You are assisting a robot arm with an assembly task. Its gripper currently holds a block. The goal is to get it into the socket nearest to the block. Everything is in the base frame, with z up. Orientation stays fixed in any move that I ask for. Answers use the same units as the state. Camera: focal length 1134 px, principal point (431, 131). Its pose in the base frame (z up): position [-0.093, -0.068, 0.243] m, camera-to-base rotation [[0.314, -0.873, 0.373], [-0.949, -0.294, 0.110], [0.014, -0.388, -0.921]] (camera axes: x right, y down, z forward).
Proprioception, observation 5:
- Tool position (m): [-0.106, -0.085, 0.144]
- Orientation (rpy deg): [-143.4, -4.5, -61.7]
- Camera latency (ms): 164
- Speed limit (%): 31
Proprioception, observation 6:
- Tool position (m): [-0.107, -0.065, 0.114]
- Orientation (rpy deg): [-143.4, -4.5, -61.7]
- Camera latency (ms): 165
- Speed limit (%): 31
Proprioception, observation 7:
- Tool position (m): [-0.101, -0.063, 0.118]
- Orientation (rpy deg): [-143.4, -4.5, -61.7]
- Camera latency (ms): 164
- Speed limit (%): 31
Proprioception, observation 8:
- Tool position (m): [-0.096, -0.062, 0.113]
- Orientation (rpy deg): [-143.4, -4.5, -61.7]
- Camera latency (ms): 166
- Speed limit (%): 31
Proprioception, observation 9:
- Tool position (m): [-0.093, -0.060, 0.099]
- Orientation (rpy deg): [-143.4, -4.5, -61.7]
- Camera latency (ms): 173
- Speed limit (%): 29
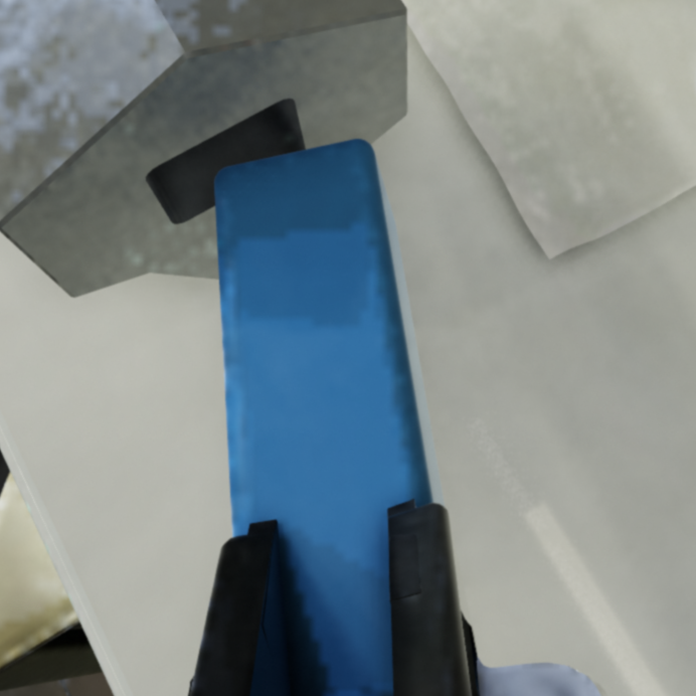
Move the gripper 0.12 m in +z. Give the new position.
[-0.093, -0.060, 0.219]
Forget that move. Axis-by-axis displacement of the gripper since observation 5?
[0.013, 0.025, -0.045]
